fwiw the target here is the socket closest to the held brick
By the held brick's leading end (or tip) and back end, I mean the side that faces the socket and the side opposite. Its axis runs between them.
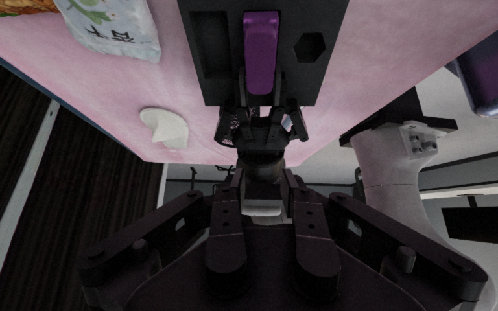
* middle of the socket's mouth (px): [261, 49]
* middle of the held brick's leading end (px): [260, 48]
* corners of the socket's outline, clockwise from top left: [242, 10], [281, 9], [275, 78], [245, 78]
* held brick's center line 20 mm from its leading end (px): [260, 58]
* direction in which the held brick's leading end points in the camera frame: [0.04, -0.81, 0.59]
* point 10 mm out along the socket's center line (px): [261, 54]
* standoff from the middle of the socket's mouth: 0.0015 m
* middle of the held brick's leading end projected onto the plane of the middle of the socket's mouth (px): [260, 47]
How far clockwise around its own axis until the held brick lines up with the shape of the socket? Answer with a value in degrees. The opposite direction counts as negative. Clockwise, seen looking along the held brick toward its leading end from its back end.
1
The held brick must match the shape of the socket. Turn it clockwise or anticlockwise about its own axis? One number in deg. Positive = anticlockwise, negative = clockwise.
-1
